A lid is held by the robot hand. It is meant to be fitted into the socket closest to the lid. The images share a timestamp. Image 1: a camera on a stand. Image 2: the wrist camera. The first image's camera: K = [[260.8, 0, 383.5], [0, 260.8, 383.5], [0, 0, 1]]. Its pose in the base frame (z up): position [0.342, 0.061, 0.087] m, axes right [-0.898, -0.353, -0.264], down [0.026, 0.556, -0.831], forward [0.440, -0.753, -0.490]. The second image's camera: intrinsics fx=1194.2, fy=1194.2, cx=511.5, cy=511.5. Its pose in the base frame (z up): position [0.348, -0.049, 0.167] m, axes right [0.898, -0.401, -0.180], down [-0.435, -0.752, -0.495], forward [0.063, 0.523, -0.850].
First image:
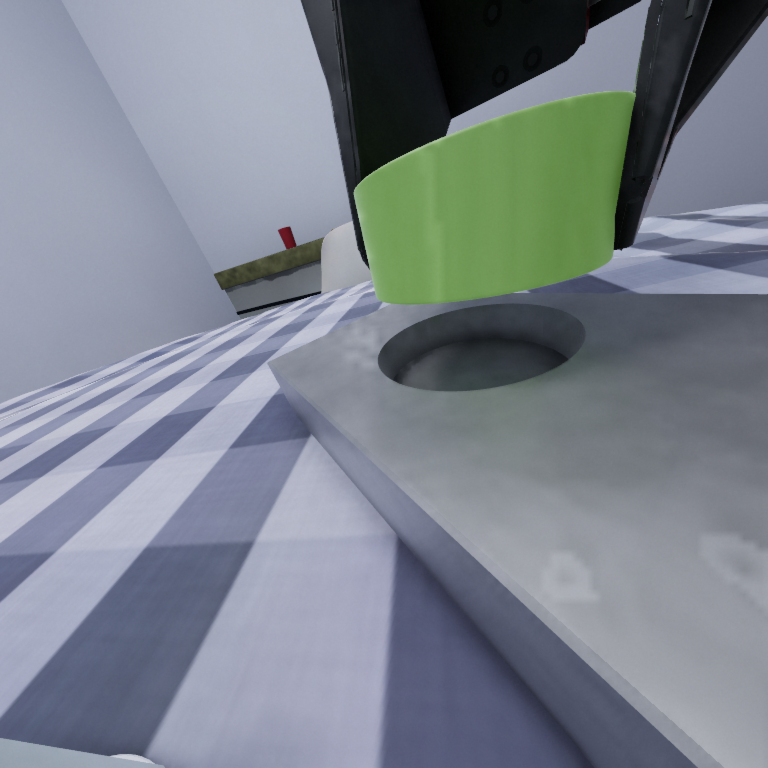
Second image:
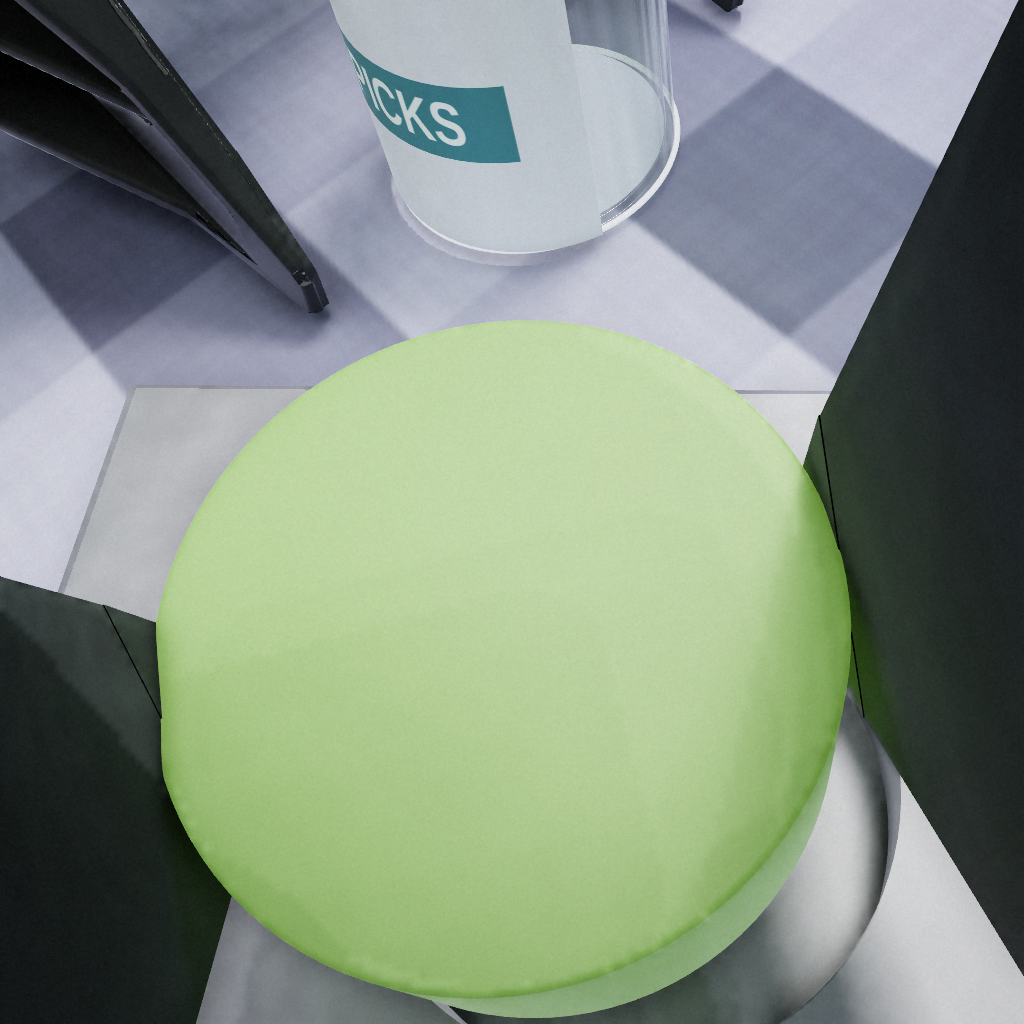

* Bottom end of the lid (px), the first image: [476, 275]
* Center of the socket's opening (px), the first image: [467, 337]
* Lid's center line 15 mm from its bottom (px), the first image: [473, 201]
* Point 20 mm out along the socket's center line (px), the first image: [459, 263]
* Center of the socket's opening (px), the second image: [611, 768]
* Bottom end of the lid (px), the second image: [535, 704]
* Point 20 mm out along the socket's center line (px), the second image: [584, 692]
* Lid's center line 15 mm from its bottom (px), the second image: [500, 645]
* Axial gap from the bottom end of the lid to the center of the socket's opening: 1.7 cm
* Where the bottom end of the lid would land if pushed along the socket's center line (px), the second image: [563, 766]
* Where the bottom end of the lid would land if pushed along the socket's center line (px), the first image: [482, 339]
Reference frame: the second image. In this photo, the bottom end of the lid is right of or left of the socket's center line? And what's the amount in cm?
0.4 cm left
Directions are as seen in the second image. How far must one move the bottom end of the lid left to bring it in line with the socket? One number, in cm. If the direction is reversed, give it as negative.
-0.4
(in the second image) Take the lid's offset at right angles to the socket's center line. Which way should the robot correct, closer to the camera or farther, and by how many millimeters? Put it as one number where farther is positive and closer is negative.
-2 mm
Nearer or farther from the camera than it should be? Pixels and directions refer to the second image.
farther
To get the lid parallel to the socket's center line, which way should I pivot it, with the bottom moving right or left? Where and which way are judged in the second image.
Left
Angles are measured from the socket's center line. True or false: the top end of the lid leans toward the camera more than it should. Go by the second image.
True
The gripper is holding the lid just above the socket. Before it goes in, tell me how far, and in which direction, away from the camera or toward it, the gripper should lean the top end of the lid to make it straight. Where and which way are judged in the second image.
4 degrees, away from the camera
